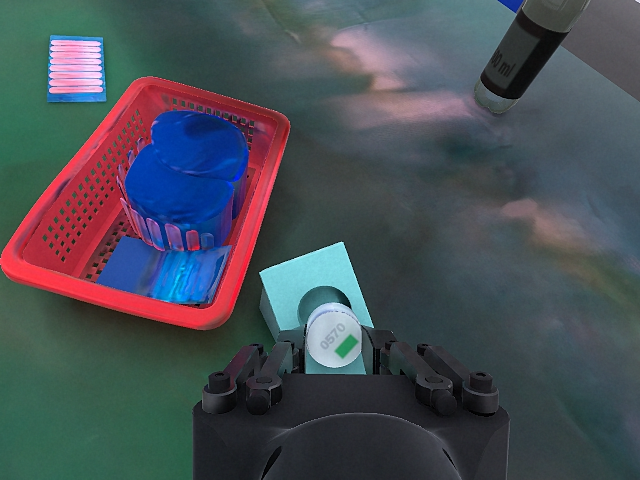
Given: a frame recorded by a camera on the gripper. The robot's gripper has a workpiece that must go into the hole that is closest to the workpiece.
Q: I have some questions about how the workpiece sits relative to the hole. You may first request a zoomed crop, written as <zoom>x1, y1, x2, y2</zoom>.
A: <zoom>250, 240, 390, 380</zoom>
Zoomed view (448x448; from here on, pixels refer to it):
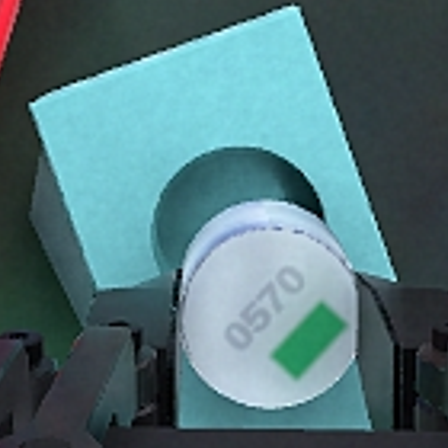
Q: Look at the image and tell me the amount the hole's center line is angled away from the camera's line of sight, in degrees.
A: 11°
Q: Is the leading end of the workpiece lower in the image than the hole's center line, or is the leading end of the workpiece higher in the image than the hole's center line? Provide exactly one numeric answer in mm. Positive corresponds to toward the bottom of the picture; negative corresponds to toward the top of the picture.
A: 7
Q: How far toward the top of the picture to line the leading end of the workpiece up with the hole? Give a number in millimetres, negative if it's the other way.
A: 7
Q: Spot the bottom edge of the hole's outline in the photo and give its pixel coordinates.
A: [239, 322]
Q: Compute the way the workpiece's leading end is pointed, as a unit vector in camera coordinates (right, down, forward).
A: [0.00, -0.02, 1.00]
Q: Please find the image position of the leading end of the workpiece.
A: [265, 285]
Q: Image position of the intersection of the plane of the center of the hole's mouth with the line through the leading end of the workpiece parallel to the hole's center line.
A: [264, 271]
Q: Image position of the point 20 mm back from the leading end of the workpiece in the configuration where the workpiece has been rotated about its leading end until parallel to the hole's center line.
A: [267, 313]
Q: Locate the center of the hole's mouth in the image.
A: [239, 234]
